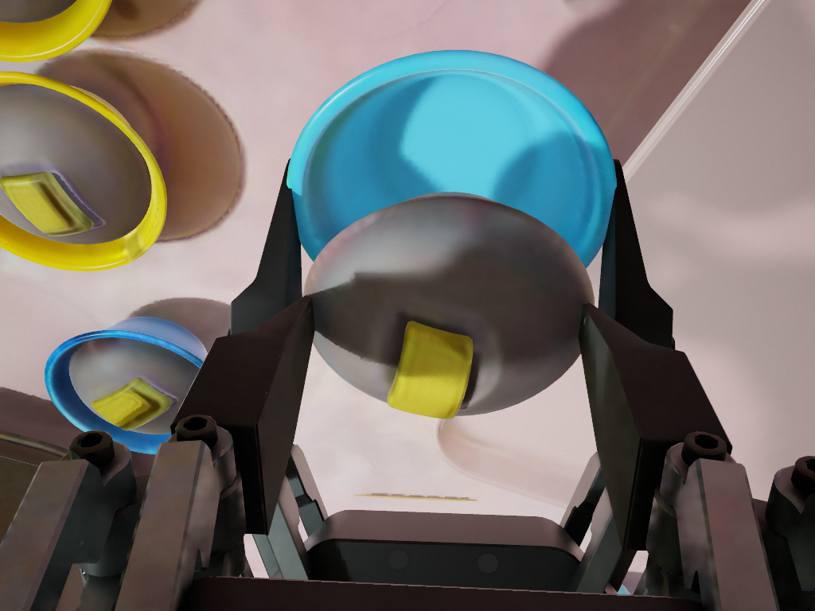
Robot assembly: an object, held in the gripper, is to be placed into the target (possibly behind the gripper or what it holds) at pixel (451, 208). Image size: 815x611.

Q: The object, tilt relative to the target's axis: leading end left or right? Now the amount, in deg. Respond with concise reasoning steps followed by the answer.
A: Leading end at (450,262)
30 mm back along its center line: (447,357)
If it were straight, that would be at (448,357)
The difference has a component of 1.0 px left
At about 4.88 px/mm, that's 1.0 / 4.88 = 0.2 mm
Its rear end leans asin(0.2 / 30) = 0° that way
So: 0°

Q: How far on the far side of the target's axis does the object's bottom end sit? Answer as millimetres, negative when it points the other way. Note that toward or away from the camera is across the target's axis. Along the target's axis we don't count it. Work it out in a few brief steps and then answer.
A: Leading end at (450,262), target at (451,208)
Gap along the axis ≈ 9.0 mm
Pushed straight in, it lands at (450,238)
Its miss has a component of 30.0 px away from the camera
Scale that way ≈ 3.36 px/mm
Offset = 30.0 / 3.36 = 8.9 mm
So: 8.9

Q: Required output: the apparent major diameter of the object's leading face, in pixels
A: 180

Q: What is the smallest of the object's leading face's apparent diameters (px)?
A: 139

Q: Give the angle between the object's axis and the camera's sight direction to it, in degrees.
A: 40

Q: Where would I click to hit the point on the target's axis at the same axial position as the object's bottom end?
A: (450,232)
